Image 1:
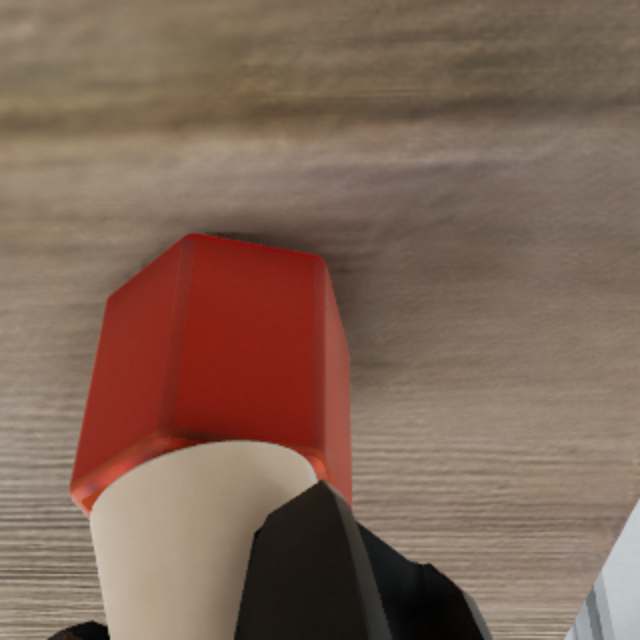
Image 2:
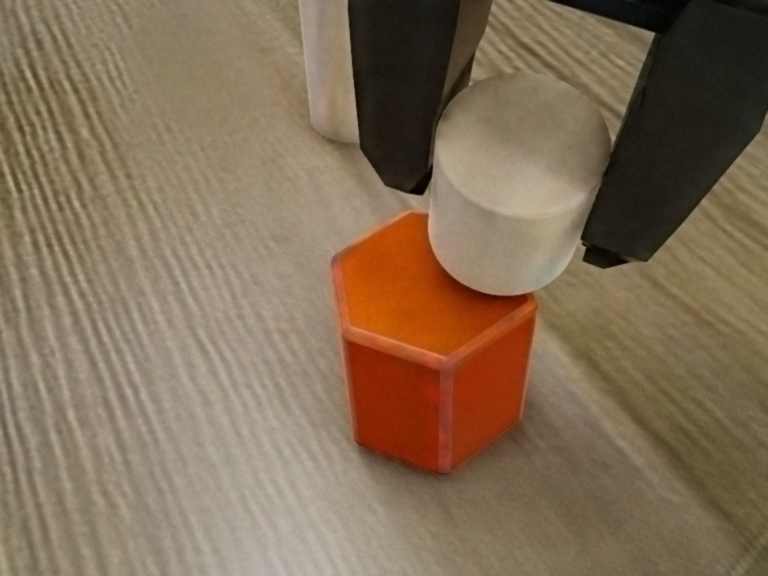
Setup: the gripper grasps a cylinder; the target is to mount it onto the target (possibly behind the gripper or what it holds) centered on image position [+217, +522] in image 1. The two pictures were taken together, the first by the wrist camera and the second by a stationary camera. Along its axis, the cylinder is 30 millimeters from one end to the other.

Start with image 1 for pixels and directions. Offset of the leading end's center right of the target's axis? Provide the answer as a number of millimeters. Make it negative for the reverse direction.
-1.9

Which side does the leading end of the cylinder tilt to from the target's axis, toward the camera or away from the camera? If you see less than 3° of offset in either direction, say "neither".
Toward

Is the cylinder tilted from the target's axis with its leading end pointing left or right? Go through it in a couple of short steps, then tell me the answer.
Leading end at [204, 501]
10 mm back along its center line: [221, 572]
If it were straight, that would be at [198, 571]
The difference has a component of 23.4 px right
At about 8.29 px/mm, that's 23.4 / 8.29 = 2.8 mm
Its tail end leans asin(2.8 / 10) = 16° that way, so its leading end points left
Final answer: Left

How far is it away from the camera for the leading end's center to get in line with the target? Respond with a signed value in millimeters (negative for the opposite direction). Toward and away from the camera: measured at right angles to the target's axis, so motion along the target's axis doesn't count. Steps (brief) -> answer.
Image 1: leading end at [204, 501], target at [217, 522]
Image 2: leading end at [502, 229], target at [430, 278]
Let g be the gap along the axis, d the offset away from image 1's camera, and s the offset to the right in image 1
s ≈ -1.9 mm
In image 1 it looks -2.5 mm out along the axis: 0.85 g + 0.53 d = -2.5
In image 2 it looks 13.8 mm across the axis (right is positive): -0.94 d + 0.34 s = 13.8
Solving: g = 6.6 mm, d = -15.4 mm
Final answer: 15.4
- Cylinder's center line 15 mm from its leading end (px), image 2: [510, 189]
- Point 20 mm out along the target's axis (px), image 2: [431, 203]
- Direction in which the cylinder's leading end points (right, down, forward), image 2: [0.02, 0.42, 0.91]
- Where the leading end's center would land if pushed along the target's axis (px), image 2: [499, 253]
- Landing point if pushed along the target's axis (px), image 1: [208, 459]
